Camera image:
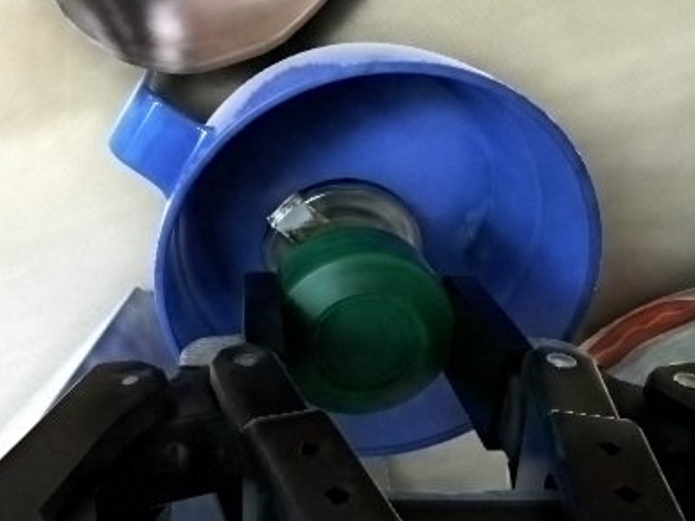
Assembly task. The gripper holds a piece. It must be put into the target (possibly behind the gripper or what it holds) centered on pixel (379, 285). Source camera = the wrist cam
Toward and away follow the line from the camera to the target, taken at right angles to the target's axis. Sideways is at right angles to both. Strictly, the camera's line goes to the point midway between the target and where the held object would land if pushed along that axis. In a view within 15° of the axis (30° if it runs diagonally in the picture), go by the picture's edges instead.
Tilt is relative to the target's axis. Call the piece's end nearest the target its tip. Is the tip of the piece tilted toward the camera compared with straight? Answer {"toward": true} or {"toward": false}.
{"toward": false}
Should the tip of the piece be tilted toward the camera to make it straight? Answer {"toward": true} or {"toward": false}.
{"toward": true}
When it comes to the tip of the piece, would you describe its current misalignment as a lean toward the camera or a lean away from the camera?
Away
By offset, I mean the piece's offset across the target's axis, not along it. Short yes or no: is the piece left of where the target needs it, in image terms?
Yes
